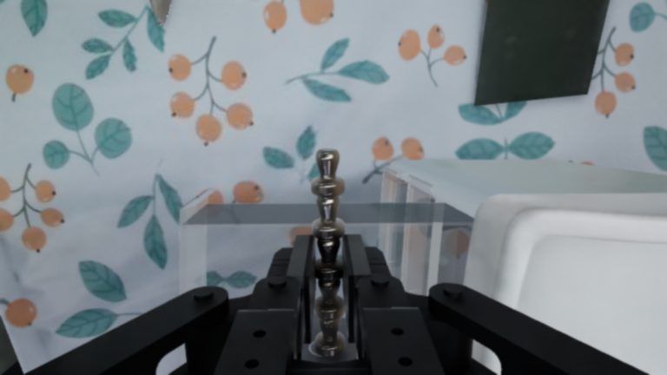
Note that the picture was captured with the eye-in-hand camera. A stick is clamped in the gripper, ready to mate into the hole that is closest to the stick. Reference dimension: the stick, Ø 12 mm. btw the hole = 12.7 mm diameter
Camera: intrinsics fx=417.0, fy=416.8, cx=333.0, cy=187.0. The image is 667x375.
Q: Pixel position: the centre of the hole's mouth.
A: x=326, y=347
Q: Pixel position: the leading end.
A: x=330, y=349
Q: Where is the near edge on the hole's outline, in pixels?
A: x=326, y=355
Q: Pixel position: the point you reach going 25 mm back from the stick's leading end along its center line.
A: x=329, y=291
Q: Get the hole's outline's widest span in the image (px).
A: 31 px
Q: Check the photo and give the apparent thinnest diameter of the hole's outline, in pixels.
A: 17 px
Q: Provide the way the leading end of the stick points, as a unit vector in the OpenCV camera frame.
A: [0.01, 0.97, 0.24]
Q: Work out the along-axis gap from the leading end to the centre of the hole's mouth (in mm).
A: 1.8 mm
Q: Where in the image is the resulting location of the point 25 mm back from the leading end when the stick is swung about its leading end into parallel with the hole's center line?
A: x=329, y=288
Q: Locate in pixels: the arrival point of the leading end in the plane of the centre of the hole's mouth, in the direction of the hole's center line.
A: x=330, y=354
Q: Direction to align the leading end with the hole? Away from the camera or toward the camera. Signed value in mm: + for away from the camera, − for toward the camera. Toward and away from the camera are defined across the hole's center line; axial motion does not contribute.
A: 5.2
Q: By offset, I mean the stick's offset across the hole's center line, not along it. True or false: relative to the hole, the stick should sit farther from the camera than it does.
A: True
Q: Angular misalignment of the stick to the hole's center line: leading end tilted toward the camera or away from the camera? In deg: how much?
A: Away, 6 degrees
